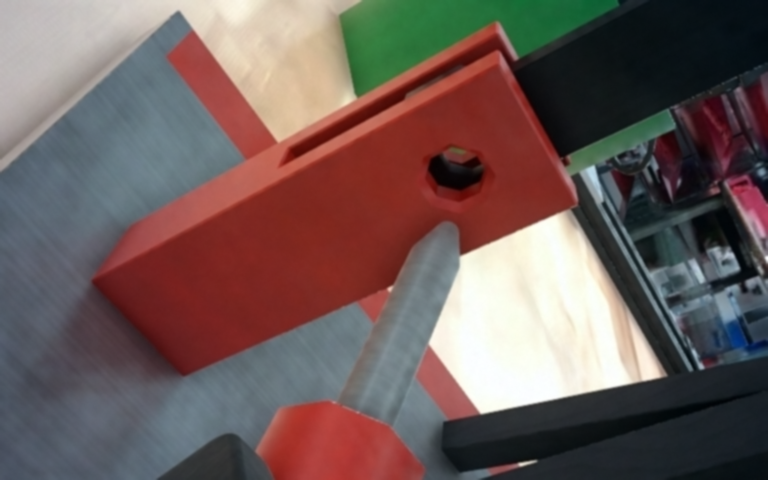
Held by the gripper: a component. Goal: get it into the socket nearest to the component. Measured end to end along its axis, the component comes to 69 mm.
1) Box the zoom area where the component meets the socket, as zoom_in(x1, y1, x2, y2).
zoom_in(250, 20, 570, 340)
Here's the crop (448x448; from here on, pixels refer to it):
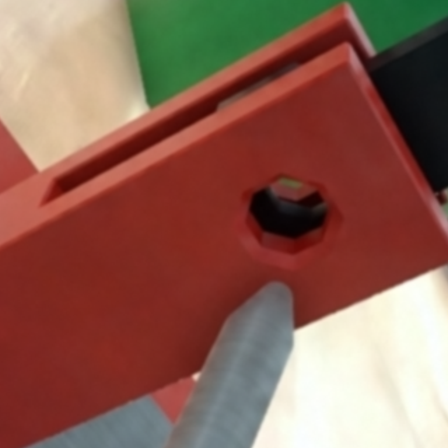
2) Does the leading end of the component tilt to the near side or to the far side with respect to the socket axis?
Near side
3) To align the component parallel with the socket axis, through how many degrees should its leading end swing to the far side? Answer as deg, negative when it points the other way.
8
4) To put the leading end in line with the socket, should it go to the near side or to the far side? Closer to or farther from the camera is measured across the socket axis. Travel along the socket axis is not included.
Near side
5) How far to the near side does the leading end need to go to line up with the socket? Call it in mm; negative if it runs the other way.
2.3
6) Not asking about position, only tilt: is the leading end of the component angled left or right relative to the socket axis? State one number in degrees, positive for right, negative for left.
13
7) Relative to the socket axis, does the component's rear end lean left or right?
Left
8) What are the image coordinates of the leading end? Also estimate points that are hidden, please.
[278, 291]
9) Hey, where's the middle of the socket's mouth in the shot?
[287, 222]
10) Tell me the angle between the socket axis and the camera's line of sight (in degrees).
29
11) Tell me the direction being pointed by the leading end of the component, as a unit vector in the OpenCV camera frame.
[0.34, -0.63, 0.70]
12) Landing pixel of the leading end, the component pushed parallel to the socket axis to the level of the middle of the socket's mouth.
[282, 243]
